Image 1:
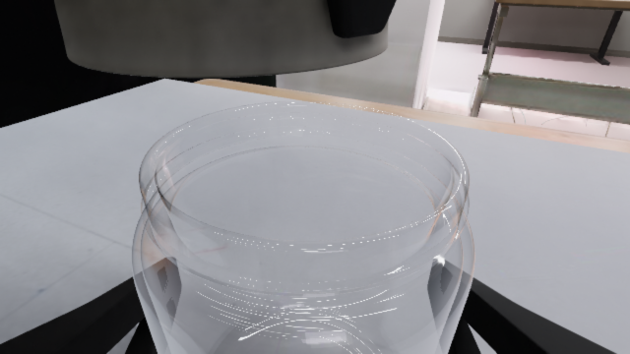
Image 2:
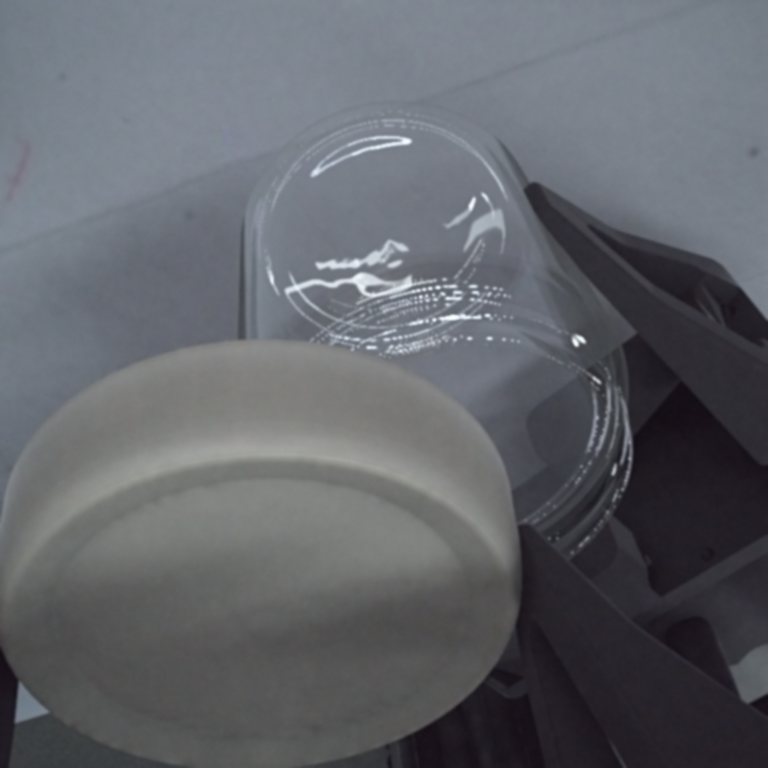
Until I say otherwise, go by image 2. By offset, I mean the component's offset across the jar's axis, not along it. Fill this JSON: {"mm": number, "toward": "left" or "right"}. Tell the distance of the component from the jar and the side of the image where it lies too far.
{"mm": 34.7, "toward": "left"}
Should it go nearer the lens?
No
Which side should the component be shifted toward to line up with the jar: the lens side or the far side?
the far side
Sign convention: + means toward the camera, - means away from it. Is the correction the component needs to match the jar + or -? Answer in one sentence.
The correction is -.
